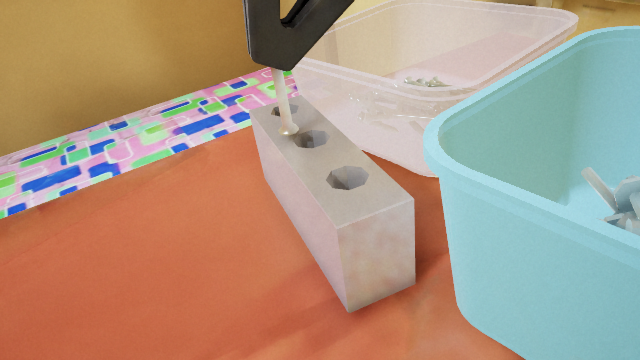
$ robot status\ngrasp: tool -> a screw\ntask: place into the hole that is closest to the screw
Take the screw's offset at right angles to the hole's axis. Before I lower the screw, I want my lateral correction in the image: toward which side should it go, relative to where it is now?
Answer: The right.

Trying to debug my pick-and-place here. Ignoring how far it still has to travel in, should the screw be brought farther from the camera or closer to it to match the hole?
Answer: Closer

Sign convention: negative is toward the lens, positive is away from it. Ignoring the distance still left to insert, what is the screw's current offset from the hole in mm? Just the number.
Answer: 4
